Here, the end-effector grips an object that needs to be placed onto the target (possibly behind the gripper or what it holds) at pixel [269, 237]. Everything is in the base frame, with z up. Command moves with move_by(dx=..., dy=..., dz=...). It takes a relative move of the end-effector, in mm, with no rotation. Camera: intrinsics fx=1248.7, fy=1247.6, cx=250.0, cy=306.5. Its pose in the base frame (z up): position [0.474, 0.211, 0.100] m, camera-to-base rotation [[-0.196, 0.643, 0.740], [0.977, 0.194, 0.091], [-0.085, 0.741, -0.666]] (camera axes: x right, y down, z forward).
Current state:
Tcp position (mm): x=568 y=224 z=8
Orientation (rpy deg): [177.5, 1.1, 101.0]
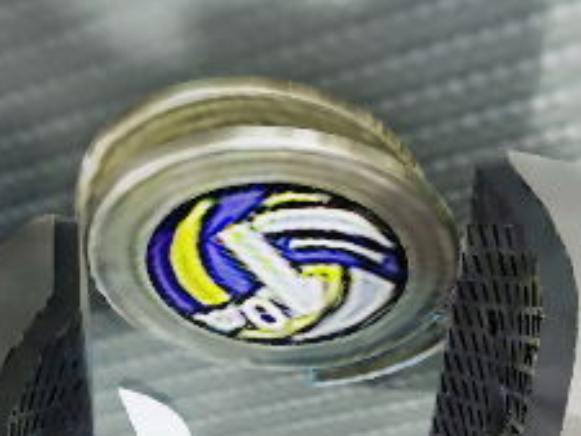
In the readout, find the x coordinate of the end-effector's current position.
568
